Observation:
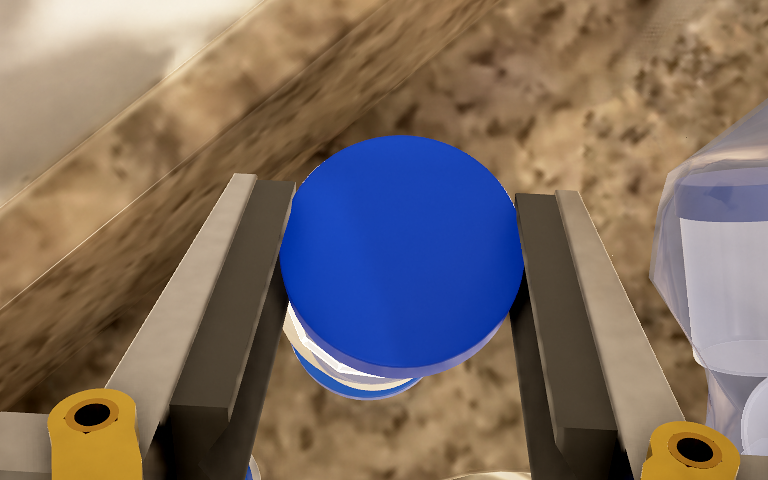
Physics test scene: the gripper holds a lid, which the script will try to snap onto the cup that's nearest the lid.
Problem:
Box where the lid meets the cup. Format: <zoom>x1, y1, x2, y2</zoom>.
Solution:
<zoom>220, 30, 570, 380</zoom>
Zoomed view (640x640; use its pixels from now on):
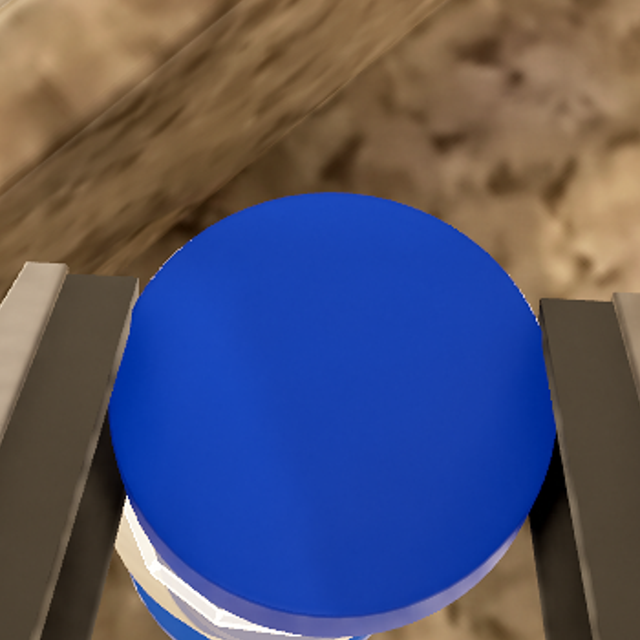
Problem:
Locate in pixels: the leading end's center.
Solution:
x=330, y=424
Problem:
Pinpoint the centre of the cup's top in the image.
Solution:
x=279, y=468
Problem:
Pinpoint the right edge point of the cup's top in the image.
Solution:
x=441, y=468
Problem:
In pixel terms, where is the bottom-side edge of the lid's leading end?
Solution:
x=332, y=637
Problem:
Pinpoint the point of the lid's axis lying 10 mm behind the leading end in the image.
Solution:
x=333, y=394
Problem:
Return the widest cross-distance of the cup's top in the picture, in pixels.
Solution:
322
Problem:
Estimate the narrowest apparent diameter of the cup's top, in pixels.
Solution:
314
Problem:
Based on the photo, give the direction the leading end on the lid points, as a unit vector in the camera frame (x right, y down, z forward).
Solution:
[-0.01, 0.32, 0.95]
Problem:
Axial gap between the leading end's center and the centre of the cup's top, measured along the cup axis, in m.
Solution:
Unclear when looking along the axis: probably 0.0150 to 0.0360 m. A side view would settle it.
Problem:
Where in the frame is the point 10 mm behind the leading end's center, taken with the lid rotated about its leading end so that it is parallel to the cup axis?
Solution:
x=333, y=404
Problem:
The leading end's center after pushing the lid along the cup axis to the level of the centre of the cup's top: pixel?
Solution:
x=324, y=468
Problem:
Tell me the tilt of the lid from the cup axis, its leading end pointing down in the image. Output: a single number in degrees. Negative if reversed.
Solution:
6
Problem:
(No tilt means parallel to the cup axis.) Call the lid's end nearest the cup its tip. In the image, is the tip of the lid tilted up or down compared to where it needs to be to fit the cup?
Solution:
down
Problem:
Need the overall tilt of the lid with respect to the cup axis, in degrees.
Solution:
6
